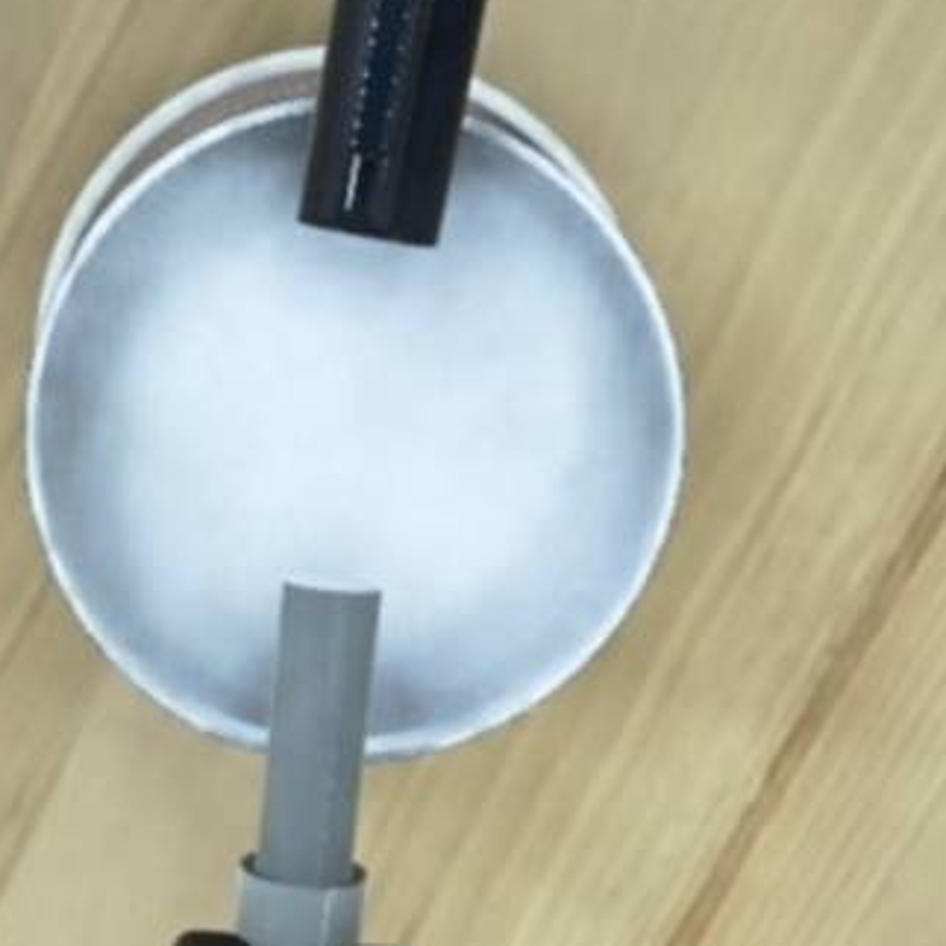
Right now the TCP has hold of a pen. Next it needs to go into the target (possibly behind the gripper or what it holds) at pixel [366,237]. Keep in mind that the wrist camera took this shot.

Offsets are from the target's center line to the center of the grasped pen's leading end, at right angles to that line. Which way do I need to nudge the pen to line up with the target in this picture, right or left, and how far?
Left, 3 mm
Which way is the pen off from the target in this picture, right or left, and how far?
Right, 3 mm
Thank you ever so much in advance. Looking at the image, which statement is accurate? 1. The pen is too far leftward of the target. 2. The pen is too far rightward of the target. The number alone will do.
2
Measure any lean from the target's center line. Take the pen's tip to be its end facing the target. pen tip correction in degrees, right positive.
5
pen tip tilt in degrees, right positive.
-5
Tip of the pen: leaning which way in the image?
Left
